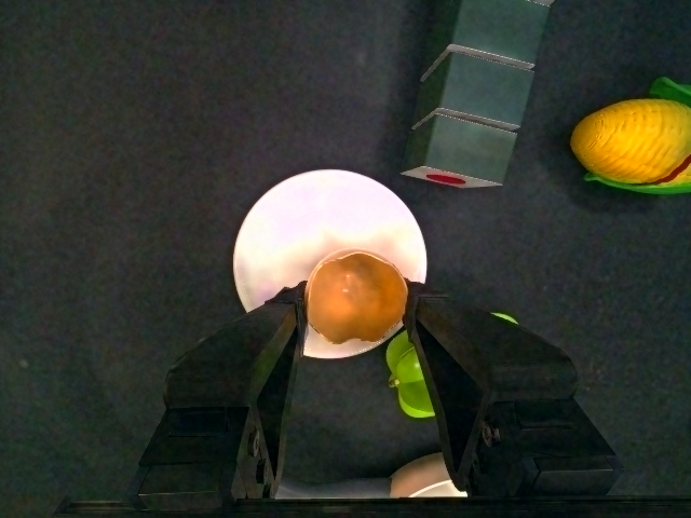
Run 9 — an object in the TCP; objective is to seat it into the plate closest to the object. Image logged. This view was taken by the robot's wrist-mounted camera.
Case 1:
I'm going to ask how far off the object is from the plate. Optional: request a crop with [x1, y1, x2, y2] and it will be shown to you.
[130, 40, 490, 400]
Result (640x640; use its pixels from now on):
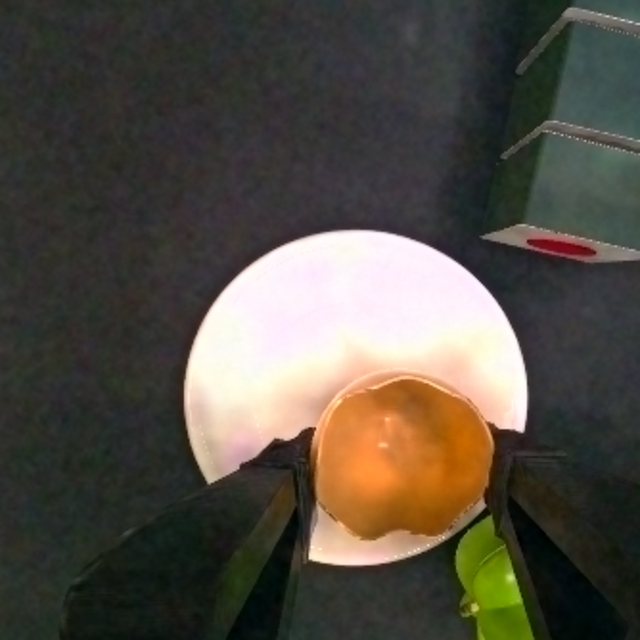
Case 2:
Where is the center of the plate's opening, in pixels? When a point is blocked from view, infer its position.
(357, 407)
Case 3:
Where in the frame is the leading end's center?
(384, 415)
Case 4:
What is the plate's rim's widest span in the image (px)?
307 px
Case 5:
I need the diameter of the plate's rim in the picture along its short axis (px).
299 px
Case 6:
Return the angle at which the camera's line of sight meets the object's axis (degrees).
26°
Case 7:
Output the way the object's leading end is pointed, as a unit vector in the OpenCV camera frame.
[-0.16, -0.37, 0.92]
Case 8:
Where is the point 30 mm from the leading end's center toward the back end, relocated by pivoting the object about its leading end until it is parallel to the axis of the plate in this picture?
(395, 446)
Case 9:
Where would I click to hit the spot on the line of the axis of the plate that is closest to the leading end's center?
(358, 412)
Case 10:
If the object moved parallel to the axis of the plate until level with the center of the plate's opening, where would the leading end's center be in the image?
(382, 410)
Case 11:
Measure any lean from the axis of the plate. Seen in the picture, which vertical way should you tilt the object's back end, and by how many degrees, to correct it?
Up, 11°
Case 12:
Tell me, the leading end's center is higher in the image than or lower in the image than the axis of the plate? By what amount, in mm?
Lower, 1 mm
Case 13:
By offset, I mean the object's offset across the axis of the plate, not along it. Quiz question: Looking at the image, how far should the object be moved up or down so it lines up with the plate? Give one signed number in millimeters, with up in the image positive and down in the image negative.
+1 mm
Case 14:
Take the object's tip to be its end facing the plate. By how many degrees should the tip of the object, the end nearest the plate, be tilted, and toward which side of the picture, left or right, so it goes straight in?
4° to the right
